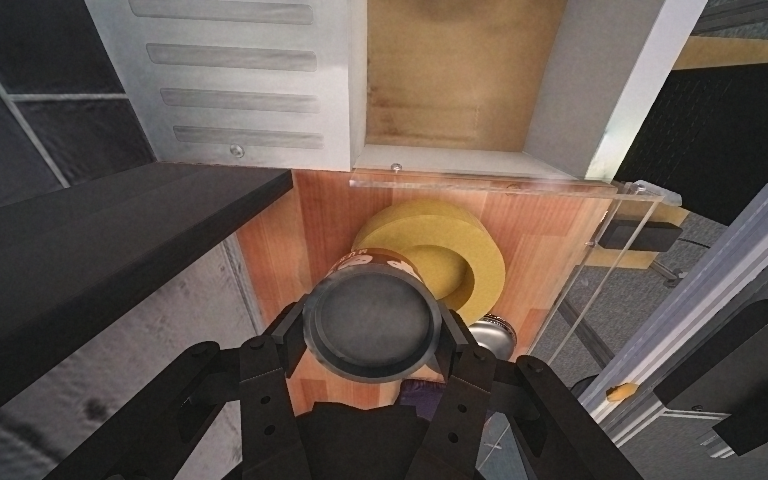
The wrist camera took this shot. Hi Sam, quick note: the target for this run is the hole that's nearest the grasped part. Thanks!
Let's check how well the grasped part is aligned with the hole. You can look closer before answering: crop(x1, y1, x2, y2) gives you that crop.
crop(220, 120, 520, 420)
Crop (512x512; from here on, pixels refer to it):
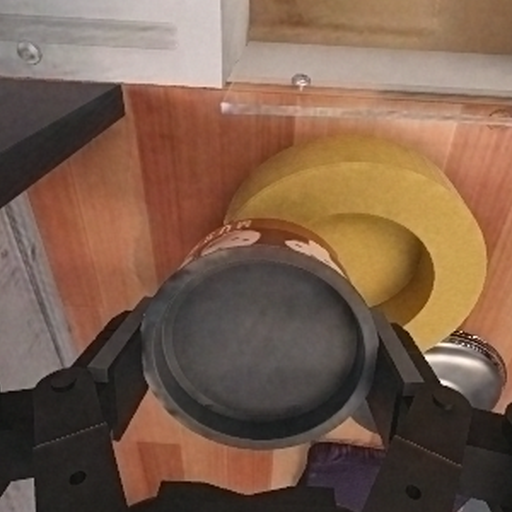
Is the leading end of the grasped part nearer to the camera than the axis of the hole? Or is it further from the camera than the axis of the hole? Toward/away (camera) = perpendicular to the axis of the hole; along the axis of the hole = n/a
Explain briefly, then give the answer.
Leading end at [263, 300], hole at [346, 285]
Gap along the axis ≈ 15.2 mm
Pushed straight in, it lands at [266, 271]
Its miss has a component of 14.2 px nearer to the camera
Scale that way ≈ 2.0 px/mm
Offset = 14.2 / 2.0 = 7.1 mm
Answer: Nearer
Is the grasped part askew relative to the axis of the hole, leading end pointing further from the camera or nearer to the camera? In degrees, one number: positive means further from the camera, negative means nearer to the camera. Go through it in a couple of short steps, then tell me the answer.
If it were straight, the grasped part would be seen about 44° from end-on
It's seen about 30° from end-on
Its back end leans 44 - 30 = 14° nearer to the camera, so its leading end points further from the camera
Answer: 14
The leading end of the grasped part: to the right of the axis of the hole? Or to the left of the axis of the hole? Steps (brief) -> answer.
Leading end at [263, 300], hole at [346, 285]
Gap along the axis ≈ 15.2 mm
Pushed straight in, it lands at [266, 271]
Its miss has a component of 79.7 px to the left
Scale that way ≈ 2.62 px/mm
Offset = 79.7 / 2.62 = 30.4 mm
Answer: Left
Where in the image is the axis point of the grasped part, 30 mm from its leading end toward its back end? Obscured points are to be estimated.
[258, 354]
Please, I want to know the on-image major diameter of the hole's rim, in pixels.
173 px
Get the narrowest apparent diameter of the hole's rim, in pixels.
130 px
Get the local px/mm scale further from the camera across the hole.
2.0
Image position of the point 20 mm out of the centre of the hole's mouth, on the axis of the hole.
[352, 324]
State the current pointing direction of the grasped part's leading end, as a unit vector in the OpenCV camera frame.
[0.02, -0.30, 0.95]
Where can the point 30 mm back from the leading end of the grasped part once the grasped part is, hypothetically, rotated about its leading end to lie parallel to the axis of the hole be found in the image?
[256, 374]
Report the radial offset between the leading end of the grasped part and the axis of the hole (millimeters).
31.2 mm
